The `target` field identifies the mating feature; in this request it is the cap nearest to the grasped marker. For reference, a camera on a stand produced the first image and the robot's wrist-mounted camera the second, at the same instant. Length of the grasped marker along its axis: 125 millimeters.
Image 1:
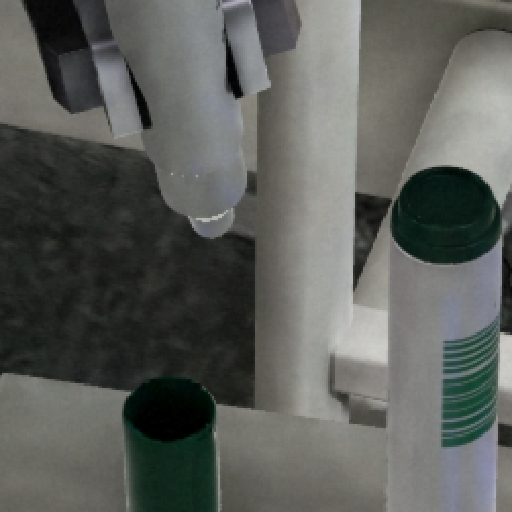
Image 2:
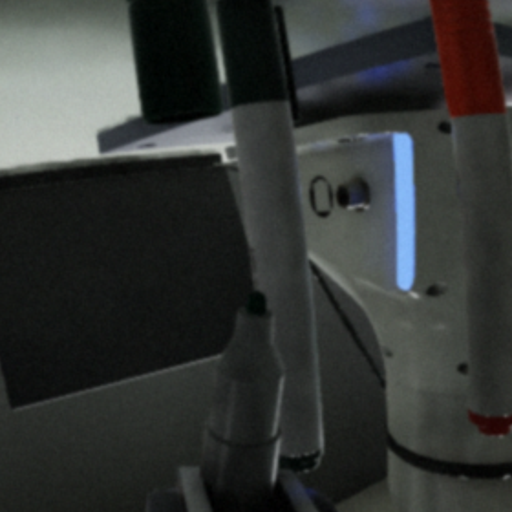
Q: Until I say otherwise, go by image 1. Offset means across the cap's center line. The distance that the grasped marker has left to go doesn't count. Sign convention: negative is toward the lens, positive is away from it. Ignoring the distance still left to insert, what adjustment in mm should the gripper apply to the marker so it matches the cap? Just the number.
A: -6.0
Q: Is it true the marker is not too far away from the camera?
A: No
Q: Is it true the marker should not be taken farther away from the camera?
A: Yes
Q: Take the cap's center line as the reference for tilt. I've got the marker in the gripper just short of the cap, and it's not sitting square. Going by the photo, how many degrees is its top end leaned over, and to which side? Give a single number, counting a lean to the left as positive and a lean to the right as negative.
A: 6°
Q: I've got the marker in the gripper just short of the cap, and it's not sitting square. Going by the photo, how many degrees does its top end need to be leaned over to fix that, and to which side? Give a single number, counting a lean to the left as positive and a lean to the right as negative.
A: -6°
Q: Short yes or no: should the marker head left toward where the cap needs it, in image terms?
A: Yes
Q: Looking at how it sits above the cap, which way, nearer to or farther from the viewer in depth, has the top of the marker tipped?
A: Toward the viewer
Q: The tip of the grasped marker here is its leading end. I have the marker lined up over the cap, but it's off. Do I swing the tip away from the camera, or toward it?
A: Toward the camera.
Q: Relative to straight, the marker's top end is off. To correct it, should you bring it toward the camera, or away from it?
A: away
